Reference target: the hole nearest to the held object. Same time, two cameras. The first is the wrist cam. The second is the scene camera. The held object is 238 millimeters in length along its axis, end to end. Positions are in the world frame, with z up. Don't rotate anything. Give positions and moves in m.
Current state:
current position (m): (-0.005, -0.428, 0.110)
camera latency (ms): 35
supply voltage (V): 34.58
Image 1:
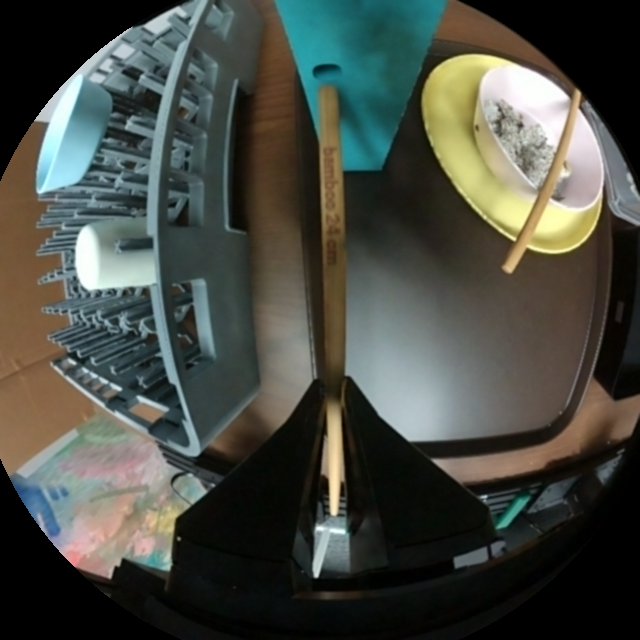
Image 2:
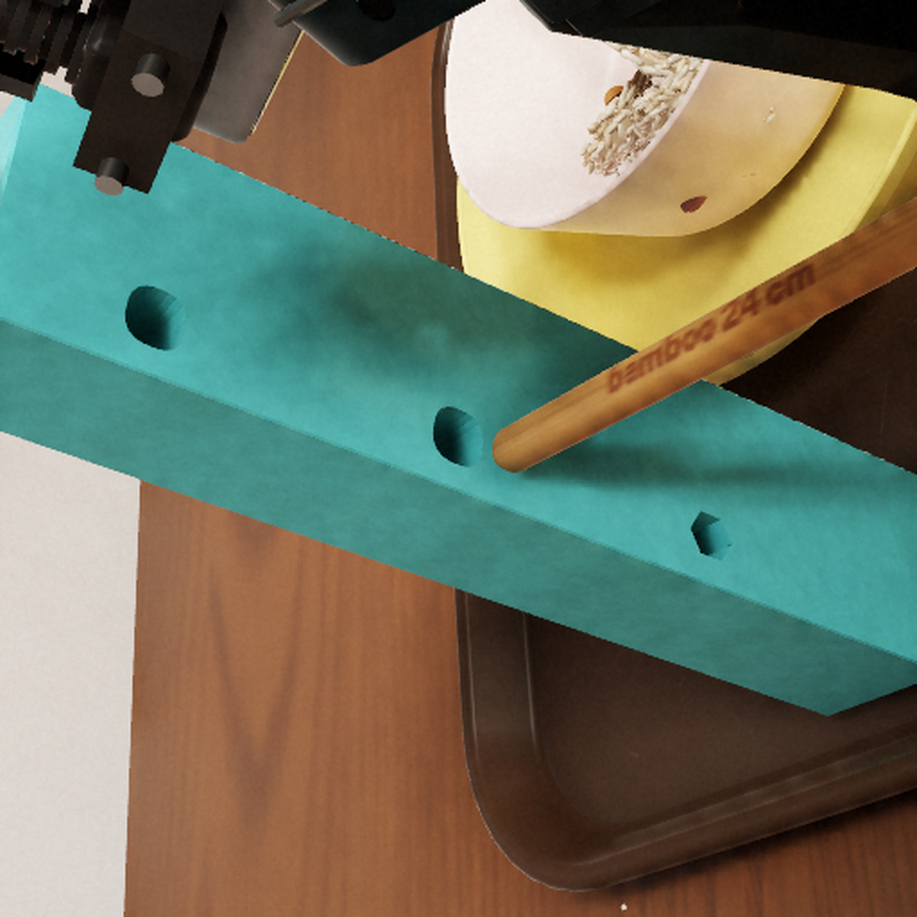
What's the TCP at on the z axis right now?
0.110 m
